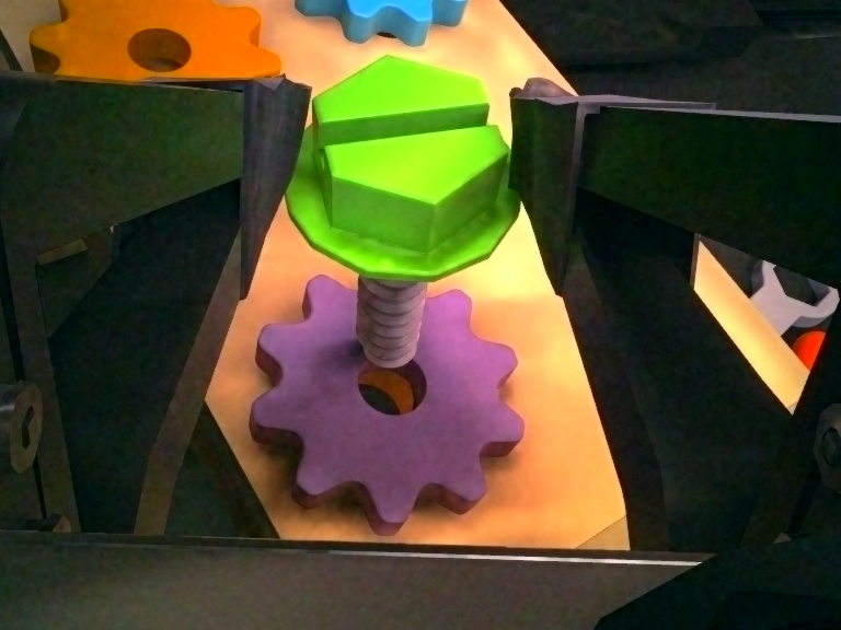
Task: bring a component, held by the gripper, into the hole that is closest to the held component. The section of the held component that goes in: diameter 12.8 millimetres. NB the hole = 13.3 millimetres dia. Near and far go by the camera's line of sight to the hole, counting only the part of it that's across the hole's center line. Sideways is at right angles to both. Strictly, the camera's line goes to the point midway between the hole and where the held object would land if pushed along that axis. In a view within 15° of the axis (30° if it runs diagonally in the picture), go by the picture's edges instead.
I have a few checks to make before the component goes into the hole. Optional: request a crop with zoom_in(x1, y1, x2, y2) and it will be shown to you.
zoom_in(270, 220, 560, 510)
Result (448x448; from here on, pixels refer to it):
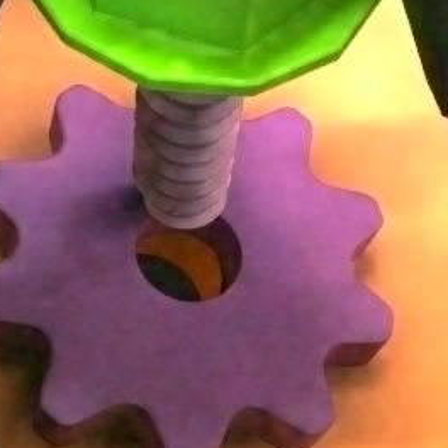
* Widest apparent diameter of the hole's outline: 108 px
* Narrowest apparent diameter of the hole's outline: 95 px
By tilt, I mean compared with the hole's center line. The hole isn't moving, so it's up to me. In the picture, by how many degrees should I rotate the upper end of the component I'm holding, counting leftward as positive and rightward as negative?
-8°
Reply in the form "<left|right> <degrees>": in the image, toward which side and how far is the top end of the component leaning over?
left 8
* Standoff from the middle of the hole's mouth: 2.2 mm
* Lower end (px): (183, 191)
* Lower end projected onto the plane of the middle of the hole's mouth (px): (180, 199)
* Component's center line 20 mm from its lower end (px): (194, 103)
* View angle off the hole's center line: 28 degrees
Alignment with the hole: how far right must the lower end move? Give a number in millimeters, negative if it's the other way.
3.6
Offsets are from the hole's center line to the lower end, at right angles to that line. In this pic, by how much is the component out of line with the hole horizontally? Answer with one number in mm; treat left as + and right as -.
+3.6 mm
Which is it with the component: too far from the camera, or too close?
Too far from the camera, 6.2 mm.
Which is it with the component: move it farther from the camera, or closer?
Move it closer to the camera, 6.2 mm.
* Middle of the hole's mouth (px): (188, 251)
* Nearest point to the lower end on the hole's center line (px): (192, 243)
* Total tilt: 8 degrees
